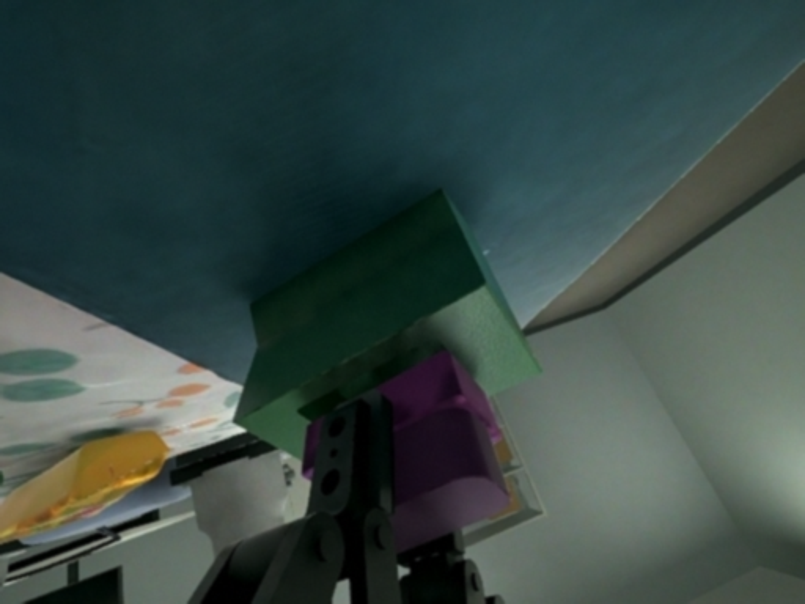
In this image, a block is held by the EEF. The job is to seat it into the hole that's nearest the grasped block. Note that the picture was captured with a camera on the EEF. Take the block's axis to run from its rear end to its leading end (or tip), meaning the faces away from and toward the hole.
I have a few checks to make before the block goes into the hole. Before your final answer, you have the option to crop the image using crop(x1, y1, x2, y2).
crop(200, 194, 610, 604)
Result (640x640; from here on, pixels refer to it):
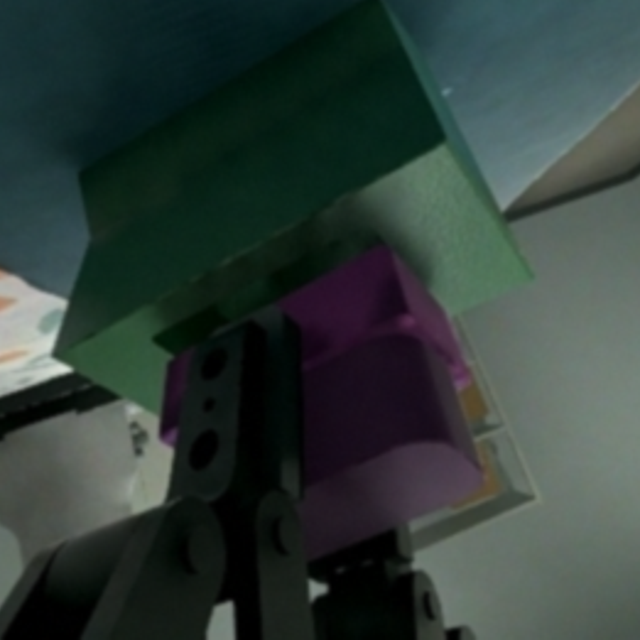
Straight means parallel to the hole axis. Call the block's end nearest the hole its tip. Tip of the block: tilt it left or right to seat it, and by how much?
Right by 2°
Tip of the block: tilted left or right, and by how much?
Left by 2°
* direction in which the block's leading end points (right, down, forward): [-0.11, -0.59, 0.80]
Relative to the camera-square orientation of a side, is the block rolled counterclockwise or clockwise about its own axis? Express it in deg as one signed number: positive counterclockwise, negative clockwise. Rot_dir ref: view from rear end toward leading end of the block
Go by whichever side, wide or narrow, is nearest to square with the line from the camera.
30
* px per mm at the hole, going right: 3.9
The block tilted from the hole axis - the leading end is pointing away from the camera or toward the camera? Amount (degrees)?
away, 1°
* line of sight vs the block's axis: 53°
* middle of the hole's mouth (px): (291, 319)
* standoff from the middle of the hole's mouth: 6.6 mm
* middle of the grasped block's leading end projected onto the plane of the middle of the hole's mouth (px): (304, 316)
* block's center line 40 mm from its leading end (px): (327, 514)
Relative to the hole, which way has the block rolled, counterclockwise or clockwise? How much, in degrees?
0°
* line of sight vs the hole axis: 53°
